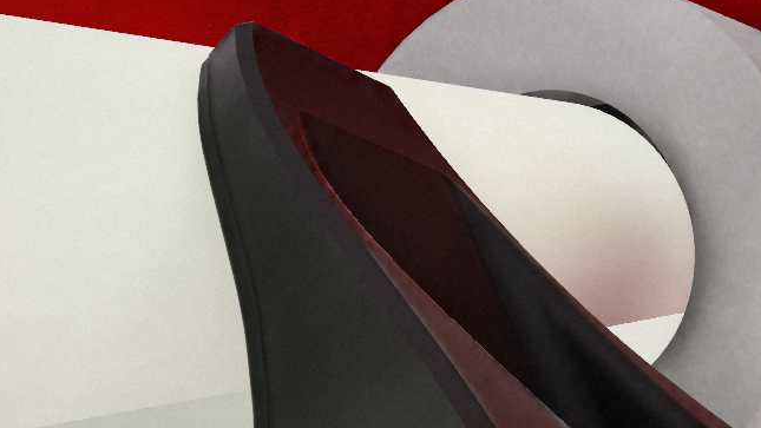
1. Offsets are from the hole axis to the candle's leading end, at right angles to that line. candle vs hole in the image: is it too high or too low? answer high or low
low
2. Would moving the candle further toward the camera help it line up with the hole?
No
